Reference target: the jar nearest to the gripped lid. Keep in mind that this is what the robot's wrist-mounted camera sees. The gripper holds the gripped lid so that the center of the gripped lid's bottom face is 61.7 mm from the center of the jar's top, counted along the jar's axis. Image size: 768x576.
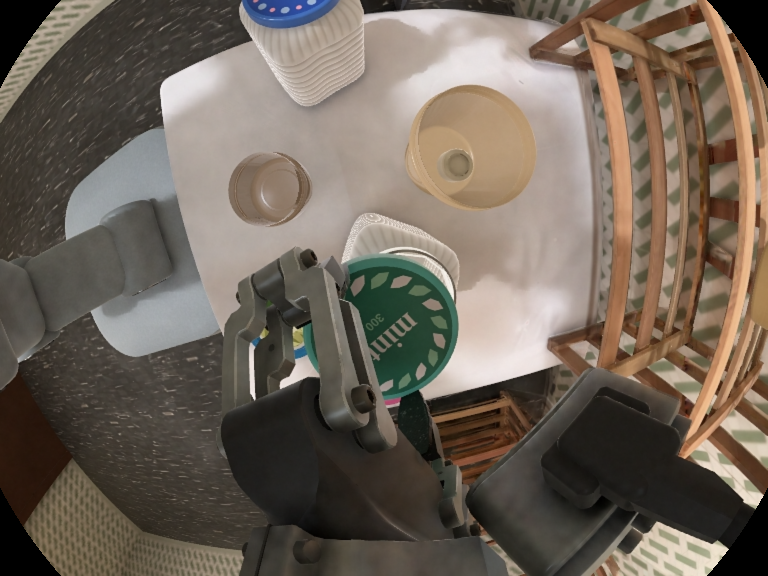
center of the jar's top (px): [404, 303]
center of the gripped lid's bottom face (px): [380, 328]
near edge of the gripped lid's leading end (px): [357, 256]
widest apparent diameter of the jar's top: 107 px
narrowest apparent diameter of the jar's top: 99 px
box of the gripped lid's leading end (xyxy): [305, 253, 453, 390]
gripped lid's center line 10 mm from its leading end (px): [382, 335]
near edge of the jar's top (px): [390, 251]
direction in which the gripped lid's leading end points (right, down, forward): [-0.10, -0.27, 0.96]
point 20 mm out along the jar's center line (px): [408, 312]
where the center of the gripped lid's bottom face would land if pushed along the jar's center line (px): [375, 294]
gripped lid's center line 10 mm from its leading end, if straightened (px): [382, 335]
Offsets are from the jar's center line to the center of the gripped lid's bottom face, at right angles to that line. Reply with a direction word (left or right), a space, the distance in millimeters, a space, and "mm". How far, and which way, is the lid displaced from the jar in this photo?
left 20.4 mm
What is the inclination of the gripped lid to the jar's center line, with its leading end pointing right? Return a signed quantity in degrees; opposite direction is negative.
-1.6
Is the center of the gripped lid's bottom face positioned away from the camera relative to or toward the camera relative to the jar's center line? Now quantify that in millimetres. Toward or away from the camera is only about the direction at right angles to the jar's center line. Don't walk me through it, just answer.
toward, 14.0 mm
